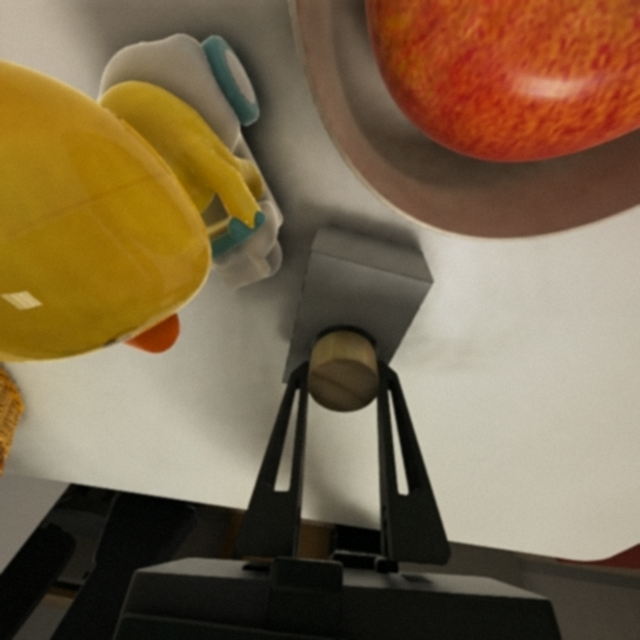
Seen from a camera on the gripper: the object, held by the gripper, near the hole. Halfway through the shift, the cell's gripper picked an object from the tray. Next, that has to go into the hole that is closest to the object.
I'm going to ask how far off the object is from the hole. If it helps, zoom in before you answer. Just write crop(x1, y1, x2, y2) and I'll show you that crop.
crop(310, 290, 450, 430)
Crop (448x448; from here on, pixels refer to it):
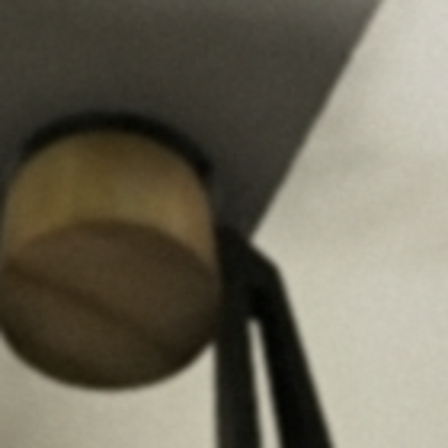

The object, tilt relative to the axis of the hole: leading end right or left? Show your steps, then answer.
Leading end at x=106, y=215
20 mm back along its center line: x=106, y=304
If it were straight, that would be at x=97, y=316
The difference has a component of 7.3 px right
At about 7.26 px/mm, that's 7.3 / 7.26 = 1.0 mm
Its tail end leans asin(1.0 / 20) = 3° that way, so its leading end points left
Final answer: Left

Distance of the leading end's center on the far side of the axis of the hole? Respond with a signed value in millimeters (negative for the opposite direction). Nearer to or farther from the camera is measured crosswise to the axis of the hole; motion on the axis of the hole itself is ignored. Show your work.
Leading end at x=106, y=215, hole at x=110, y=195
Gap along the axis ≈ 4.9 mm
Pushed straight in, it lands at x=108, y=194
Its miss has a component of 0.6 px closer to the camera
Scale that way ≈ 4.58 px/mm
Offset = 0.6 / 4.58 = 0.1 mm
Final answer: -0.1

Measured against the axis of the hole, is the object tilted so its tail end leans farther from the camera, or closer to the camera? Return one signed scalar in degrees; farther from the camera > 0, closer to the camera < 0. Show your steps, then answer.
Leading end at x=106, y=215
20 mm back along its center line: x=106, y=304
If it were straight, that would be at x=97, y=316
The difference has a component of 11.8 px closer to the camera
At about 4.78 px/mm, that's 11.8 / 4.78 = 2.5 mm
Its tail end leans asin(2.5 / 20) = 7° that way, so its leading end points farther from the camera
Final answer: -7

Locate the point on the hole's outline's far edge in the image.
x=104, y=268

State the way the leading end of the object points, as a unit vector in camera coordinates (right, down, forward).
[0.07, -0.50, 0.87]
